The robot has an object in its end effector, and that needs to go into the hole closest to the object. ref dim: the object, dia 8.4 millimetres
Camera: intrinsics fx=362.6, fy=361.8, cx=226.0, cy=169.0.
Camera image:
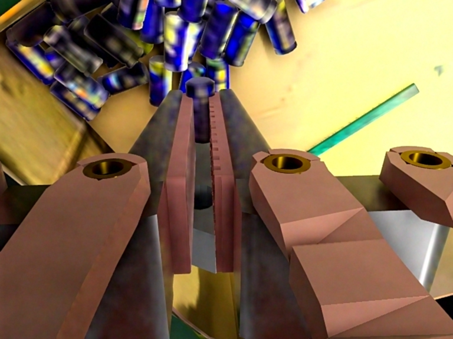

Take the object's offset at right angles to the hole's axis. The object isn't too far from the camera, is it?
Yes, it is.

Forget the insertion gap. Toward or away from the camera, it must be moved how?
Toward the camera

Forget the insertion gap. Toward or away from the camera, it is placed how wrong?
Too far away from the camera

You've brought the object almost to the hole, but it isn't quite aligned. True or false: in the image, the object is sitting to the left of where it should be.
False

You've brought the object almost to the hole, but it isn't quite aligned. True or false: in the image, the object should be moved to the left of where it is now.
True

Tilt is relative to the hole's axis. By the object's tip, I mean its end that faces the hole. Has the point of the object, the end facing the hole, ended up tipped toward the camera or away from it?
Toward the camera

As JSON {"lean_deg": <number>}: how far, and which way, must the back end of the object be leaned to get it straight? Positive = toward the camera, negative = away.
{"lean_deg": 10}

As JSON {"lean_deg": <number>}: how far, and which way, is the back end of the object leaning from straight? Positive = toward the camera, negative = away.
{"lean_deg": -10}
